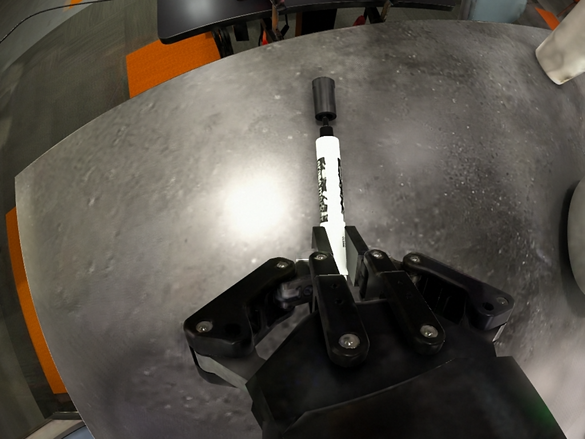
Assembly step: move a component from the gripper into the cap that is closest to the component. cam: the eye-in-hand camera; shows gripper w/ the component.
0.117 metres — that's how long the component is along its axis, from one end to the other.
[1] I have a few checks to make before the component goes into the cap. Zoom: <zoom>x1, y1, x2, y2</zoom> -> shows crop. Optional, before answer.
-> <zoom>280, 50, 380, 150</zoom>
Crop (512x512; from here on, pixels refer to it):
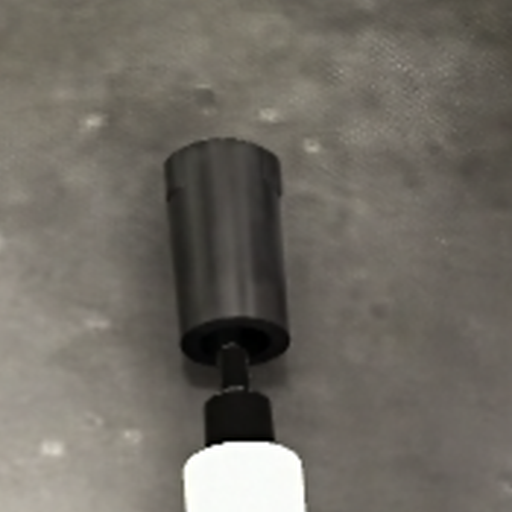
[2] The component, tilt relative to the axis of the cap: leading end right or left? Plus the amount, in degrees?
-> left, 1 deg
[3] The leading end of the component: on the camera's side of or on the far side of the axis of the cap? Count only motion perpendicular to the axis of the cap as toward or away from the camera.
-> camera's side
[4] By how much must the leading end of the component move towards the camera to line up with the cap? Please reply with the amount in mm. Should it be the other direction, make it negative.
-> -5.2
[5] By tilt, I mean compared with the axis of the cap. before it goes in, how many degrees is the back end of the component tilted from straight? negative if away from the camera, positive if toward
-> +5°
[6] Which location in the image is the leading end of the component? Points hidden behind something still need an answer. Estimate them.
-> (231, 342)
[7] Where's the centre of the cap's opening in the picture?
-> (235, 343)
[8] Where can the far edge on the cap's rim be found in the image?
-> (236, 359)
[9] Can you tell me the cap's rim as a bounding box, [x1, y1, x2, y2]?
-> [199, 326, 271, 359]
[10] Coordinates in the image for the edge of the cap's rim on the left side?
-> (198, 345)
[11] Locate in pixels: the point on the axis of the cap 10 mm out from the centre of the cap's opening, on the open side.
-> (239, 403)
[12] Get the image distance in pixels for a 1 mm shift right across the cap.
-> 6.9
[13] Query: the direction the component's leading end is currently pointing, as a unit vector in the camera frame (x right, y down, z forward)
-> [-0.02, -0.98, 0.21]
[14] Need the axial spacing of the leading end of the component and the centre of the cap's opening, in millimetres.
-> 2.5 mm
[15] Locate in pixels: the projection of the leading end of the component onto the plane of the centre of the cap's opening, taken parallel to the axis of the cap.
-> (230, 326)
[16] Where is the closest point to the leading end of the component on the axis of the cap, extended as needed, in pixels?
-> (236, 358)
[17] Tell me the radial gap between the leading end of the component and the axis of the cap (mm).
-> 5.2 mm
